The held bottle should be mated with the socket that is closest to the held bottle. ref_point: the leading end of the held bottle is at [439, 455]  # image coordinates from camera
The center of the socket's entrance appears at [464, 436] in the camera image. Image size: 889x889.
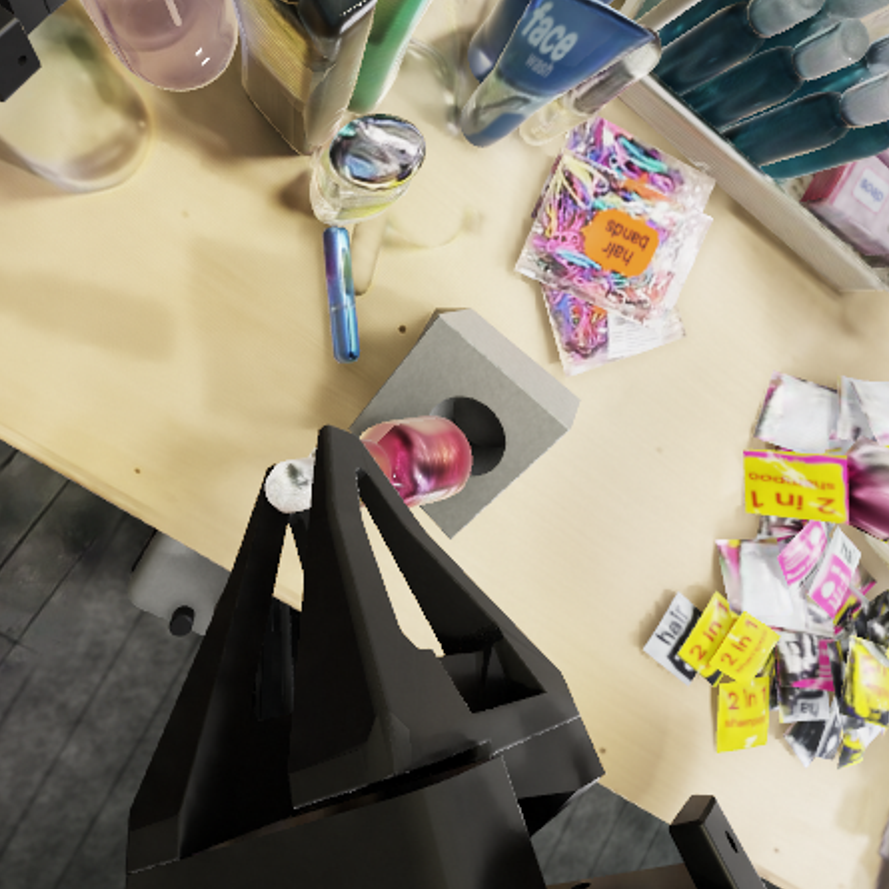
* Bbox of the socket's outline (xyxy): [426, 396, 505, 476]
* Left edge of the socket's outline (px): [425, 429]
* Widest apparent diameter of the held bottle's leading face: 76 px
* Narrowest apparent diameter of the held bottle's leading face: 63 px
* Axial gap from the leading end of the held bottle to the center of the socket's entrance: 9.9 mm
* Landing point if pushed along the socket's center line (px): [447, 447]
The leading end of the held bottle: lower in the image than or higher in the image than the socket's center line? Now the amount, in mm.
6.6 mm lower
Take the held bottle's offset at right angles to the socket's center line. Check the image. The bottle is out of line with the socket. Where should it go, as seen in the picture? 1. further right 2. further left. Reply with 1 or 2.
1
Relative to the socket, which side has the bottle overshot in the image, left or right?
Left
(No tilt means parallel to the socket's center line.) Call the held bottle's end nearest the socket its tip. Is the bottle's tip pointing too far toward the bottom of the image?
Yes
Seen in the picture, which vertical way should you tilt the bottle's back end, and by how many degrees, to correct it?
Down, 11°
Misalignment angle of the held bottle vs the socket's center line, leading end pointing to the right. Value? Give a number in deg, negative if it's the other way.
+9
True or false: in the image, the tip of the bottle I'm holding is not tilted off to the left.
True
